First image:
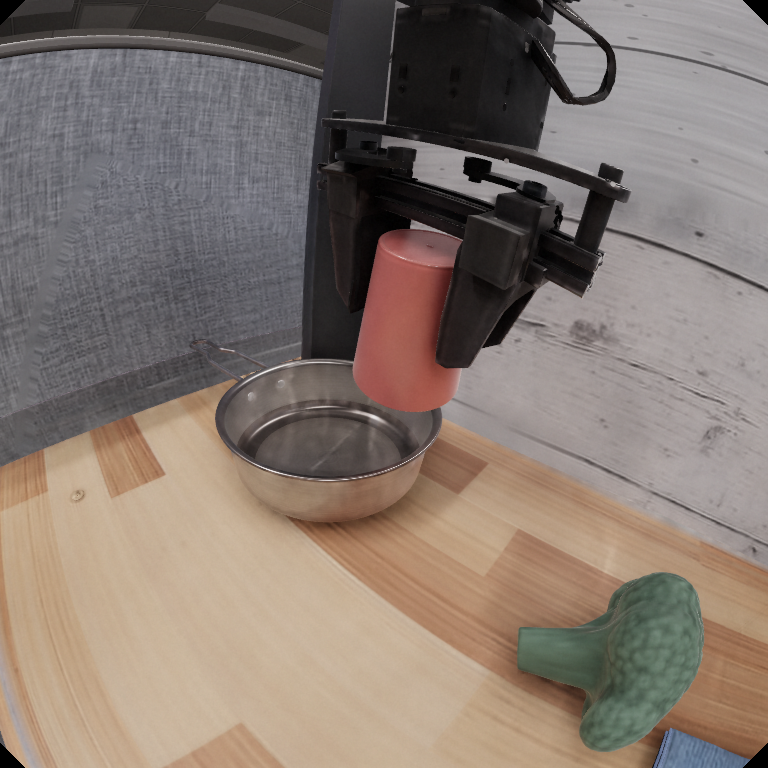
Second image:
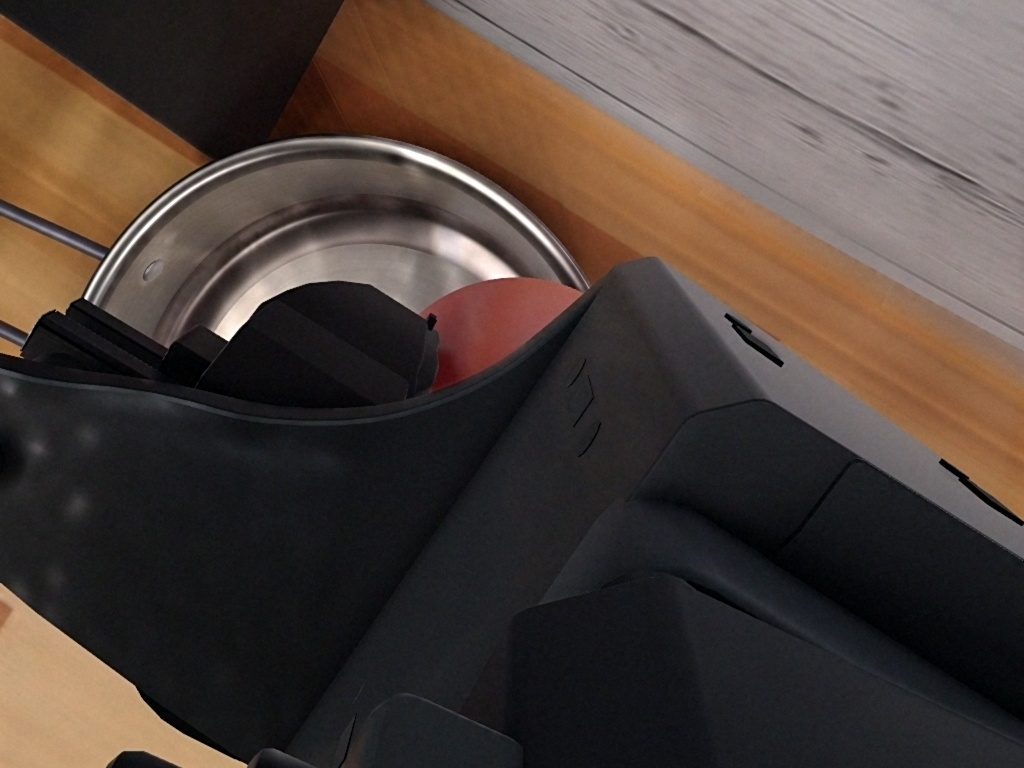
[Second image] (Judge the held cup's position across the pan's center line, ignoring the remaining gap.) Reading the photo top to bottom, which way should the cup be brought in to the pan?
Toward the bottom

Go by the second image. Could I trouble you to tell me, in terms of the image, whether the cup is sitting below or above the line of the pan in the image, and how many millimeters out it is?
Above, 1 mm

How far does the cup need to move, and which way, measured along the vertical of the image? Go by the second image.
1 mm toward the bottom

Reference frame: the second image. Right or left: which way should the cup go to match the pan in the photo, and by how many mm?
Left, 31 mm

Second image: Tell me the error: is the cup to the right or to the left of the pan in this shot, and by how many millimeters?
To the right, 31 millimeters

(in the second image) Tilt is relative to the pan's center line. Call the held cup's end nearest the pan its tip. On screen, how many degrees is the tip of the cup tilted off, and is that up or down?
15°, up

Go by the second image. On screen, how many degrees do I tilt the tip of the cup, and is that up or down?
15°, down

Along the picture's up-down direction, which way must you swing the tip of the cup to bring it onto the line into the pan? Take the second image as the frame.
Downward

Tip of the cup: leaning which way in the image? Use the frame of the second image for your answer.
Left

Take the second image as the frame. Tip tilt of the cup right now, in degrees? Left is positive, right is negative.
+4°

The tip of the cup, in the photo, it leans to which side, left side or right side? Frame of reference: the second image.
left
